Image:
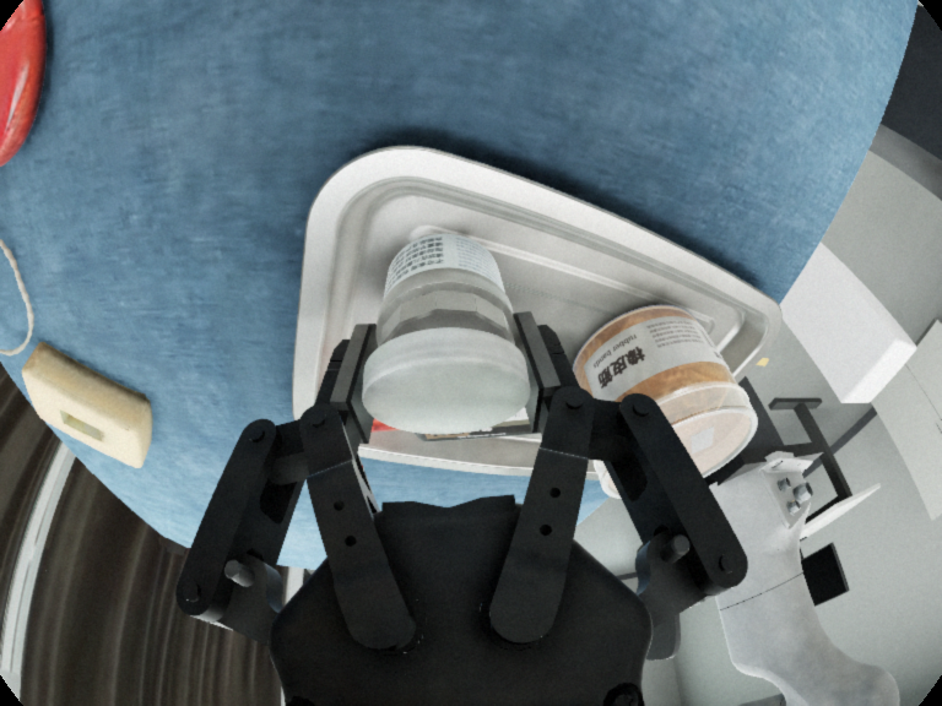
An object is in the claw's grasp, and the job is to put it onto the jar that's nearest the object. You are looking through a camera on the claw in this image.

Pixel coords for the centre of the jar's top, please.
(447, 362)
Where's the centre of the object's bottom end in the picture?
(445, 374)
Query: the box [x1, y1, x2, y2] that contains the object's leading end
[364, 327, 525, 408]
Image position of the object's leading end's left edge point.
(365, 378)
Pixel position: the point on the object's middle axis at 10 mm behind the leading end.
(446, 402)
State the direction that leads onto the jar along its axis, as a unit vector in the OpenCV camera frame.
[-0.08, -0.71, 0.69]
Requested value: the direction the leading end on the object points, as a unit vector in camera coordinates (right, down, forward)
[-0.07, -0.84, 0.53]
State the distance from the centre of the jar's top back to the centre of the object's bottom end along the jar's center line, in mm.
5.4 mm
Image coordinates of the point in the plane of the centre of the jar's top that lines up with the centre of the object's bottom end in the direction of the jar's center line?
(444, 362)
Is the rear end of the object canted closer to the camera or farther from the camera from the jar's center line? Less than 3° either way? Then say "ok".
Farther
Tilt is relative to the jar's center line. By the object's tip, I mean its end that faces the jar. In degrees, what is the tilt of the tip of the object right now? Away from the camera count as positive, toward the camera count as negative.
-12°
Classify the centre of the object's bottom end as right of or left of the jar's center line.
Left
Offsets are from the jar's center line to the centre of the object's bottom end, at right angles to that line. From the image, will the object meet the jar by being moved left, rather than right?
No
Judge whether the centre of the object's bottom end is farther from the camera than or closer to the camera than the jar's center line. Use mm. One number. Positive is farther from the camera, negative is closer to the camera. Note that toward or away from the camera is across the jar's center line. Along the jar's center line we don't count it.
0.0
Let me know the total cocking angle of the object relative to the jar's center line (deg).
12°
